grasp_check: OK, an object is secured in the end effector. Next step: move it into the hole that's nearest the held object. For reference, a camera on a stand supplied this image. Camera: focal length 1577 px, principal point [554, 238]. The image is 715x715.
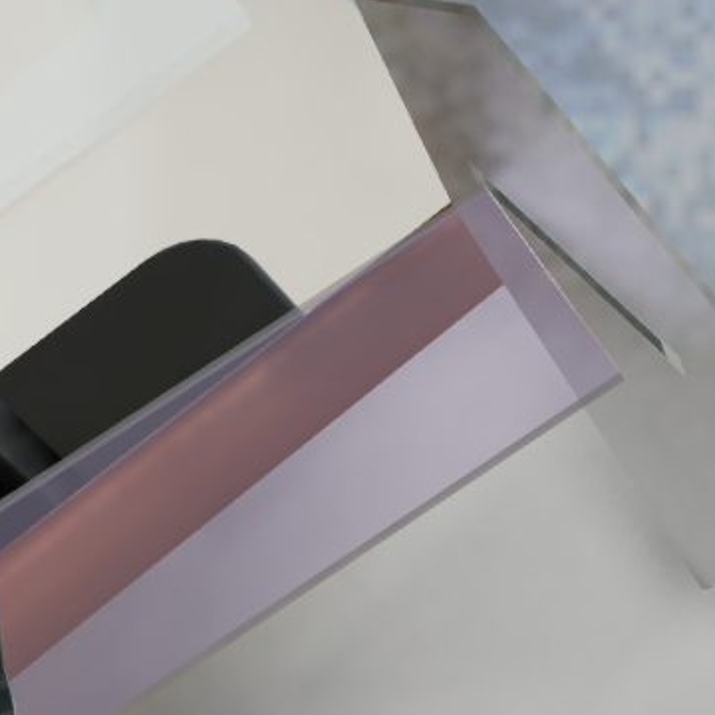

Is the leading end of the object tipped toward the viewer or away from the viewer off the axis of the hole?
toward

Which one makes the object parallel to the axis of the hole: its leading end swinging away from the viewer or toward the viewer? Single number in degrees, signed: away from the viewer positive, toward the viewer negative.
+8

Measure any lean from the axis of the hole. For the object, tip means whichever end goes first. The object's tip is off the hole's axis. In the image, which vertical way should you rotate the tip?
Up

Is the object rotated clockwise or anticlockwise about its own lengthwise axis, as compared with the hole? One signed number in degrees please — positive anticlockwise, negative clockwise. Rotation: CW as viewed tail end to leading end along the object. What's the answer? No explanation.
-1
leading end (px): [550, 277]
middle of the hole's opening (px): [569, 261]
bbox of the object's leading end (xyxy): [484, 184, 624, 380]
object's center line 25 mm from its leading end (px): [336, 418]
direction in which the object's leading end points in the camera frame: [0.83, -0.55, 0.08]
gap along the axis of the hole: 2.6 mm
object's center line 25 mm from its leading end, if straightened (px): [347, 436]
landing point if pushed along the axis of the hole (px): [571, 261]
